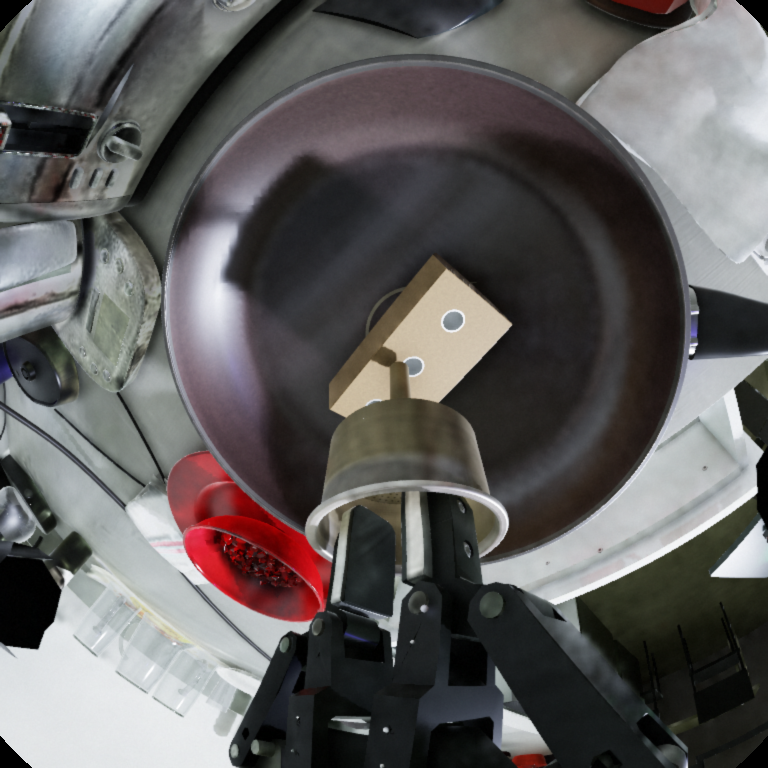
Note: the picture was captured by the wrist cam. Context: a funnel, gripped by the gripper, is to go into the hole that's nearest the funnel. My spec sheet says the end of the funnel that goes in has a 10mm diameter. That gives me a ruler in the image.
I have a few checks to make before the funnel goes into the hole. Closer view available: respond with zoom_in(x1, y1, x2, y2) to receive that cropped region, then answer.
zoom_in(340, 310, 440, 410)
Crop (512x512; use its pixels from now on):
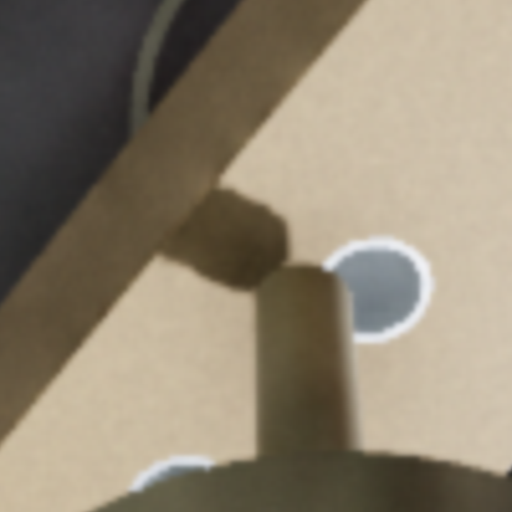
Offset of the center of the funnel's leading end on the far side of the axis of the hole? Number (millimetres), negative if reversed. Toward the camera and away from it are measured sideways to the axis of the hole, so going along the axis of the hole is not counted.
-4.7
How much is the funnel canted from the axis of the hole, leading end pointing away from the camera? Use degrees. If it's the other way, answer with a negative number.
-1.5
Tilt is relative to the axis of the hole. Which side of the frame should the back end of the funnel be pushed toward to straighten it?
Right
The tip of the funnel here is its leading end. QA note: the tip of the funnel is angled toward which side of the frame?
Right
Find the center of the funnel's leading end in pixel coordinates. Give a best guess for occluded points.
(302, 303)
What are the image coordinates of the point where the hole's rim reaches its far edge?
(384, 332)
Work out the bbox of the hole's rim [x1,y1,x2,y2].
[320, 247, 422, 335]
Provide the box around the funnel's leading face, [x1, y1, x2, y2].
[253, 263, 351, 342]
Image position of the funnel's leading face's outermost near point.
(288, 265)
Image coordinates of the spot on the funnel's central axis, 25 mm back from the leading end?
(311, 466)
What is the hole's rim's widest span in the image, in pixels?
104 px
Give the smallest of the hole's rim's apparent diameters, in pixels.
86 px
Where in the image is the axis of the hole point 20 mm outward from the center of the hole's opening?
(411, 401)
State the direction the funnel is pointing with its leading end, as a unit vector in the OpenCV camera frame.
[0.00, -0.63, 0.78]
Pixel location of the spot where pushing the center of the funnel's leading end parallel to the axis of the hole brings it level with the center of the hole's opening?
(294, 278)
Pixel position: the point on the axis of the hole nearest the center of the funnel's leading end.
(380, 316)
